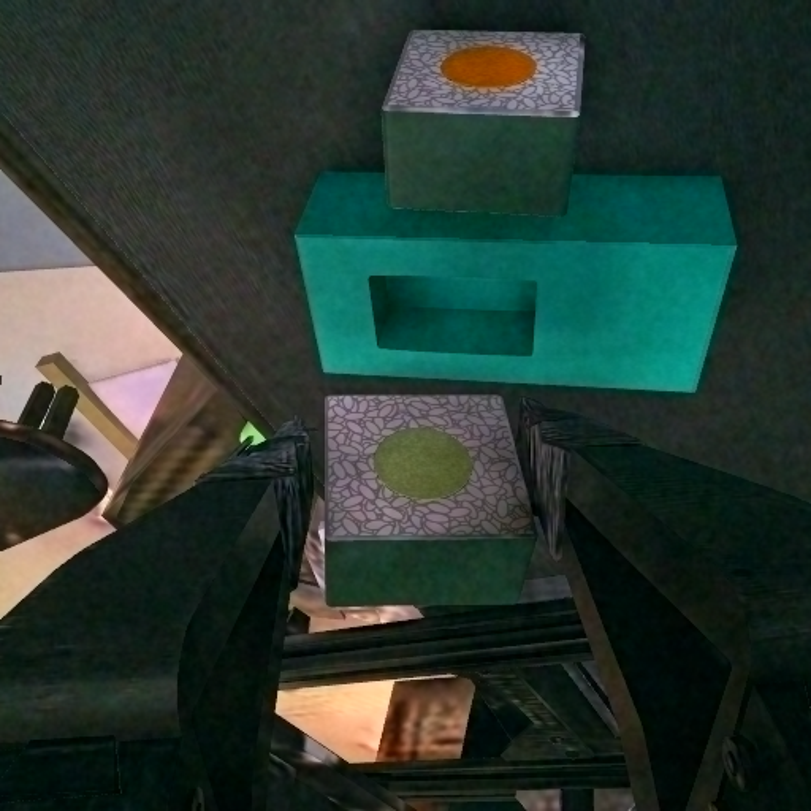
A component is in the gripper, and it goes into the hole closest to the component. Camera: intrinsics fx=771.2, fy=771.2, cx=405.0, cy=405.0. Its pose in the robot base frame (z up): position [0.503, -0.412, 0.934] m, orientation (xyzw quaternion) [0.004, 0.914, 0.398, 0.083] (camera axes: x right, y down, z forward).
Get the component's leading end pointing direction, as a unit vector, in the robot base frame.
[0.22, 0.05, -0.97]

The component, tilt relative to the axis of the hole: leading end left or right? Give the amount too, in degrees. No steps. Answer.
12° left

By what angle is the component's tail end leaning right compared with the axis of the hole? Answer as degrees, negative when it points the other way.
12

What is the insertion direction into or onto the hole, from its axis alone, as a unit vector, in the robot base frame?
[0.00, 0.00, -1.00]

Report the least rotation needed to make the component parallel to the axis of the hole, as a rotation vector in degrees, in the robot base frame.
[-3, 13, 0]

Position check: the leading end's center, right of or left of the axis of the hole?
left

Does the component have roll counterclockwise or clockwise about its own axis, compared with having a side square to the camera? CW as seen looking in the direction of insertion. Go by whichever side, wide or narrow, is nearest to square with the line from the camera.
clockwise

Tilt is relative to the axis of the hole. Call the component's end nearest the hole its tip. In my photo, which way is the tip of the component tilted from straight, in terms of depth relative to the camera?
Away from the camera

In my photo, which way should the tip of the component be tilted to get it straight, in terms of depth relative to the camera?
Toward the camera

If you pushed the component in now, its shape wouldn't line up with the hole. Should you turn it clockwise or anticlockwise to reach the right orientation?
Turn it anticlockwise.

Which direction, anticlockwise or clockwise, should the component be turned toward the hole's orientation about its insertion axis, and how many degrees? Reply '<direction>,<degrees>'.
anticlockwise,8

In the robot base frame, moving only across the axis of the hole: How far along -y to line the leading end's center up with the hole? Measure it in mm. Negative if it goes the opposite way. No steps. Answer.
2.2

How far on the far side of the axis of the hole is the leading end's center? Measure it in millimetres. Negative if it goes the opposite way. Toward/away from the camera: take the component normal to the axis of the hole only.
3.1

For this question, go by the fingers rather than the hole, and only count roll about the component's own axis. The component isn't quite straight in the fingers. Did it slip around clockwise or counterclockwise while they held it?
It slipped around clockwise, 5 degrees.

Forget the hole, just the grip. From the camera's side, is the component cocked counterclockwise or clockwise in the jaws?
clockwise

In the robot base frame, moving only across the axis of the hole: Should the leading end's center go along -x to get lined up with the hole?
yes

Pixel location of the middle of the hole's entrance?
(452, 316)

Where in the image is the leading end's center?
(410, 428)

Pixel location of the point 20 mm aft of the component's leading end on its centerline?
(418, 501)

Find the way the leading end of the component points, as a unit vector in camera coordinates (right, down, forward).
[-0.07, -0.69, 0.72]

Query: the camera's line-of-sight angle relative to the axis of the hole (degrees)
41

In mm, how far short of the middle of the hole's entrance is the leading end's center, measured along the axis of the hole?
34.6 mm

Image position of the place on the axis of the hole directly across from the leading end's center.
(434, 423)

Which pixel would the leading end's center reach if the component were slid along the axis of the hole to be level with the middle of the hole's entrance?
(431, 322)

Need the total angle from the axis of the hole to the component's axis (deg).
13
